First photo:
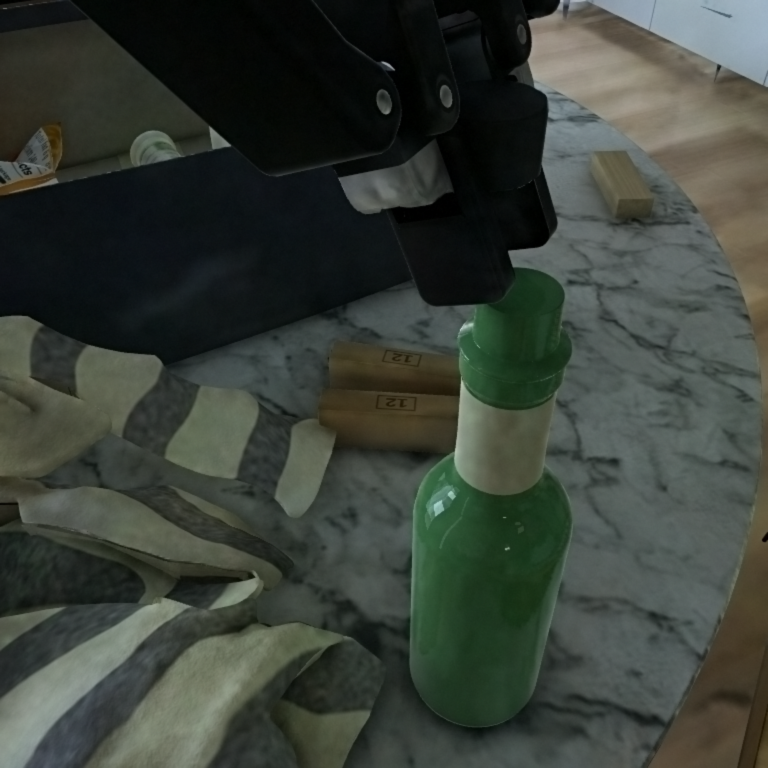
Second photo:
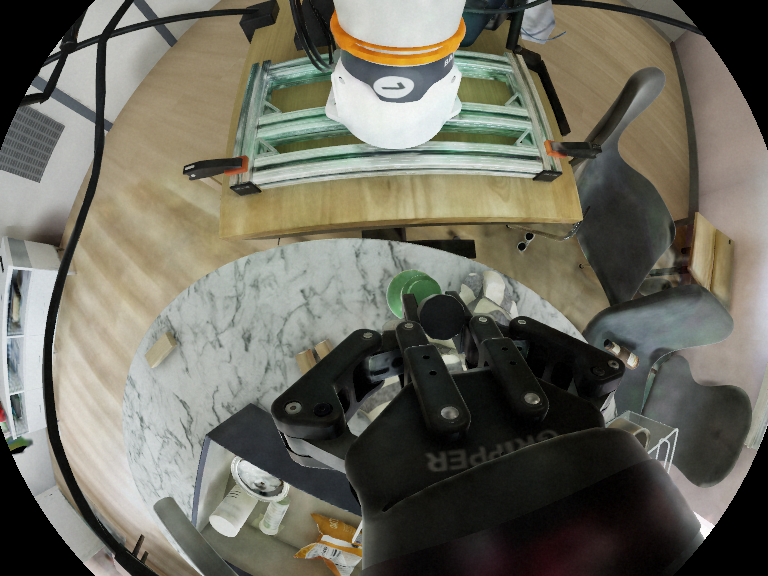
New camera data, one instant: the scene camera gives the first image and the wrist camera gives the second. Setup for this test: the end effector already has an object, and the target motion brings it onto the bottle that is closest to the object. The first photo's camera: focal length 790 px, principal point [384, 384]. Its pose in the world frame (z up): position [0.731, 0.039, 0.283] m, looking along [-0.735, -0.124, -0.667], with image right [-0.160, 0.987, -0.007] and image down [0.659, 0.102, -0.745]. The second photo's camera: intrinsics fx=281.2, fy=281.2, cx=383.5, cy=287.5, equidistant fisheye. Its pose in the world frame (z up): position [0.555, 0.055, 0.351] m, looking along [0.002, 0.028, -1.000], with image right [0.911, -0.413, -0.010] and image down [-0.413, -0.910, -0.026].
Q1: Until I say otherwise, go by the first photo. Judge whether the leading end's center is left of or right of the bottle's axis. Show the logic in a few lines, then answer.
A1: Leading end at [487, 167], bottle at [521, 290]
Gap along the axis ≈ 29.1 mm
Pushed straight on, it lands at [477, 281]
Its miss has a component of 44.9 px left
Scale that way ≈ 4.3 px/mm
Offset = 44.9 / 4.3 = 10.4 mm
=> left

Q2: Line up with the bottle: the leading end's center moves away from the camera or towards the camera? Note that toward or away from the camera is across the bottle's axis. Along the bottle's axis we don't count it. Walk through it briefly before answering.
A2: Leading end at [487, 167], bottle at [521, 290]
Gap along the axis ≈ 29.1 mm
Pushed straight on, it lands at [477, 281]
Its miss has a component of 5.0 px away from the camera
Scale that way ≈ 2.43 px/mm
Offset = 5.0 / 2.43 = 2.1 mm
=> towards
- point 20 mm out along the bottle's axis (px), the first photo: [531, 214]
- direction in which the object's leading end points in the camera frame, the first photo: [0.02, 0.74, 0.67]
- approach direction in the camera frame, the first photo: [0.01, 0.75, 0.67]
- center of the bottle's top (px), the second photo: [425, 295]
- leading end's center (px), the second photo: [437, 315]
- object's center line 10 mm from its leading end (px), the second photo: [440, 317]
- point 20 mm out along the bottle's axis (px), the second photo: [429, 295]
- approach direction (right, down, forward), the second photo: [0.01, 0.03, 1.00]
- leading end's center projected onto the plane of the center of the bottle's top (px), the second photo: [428, 312]
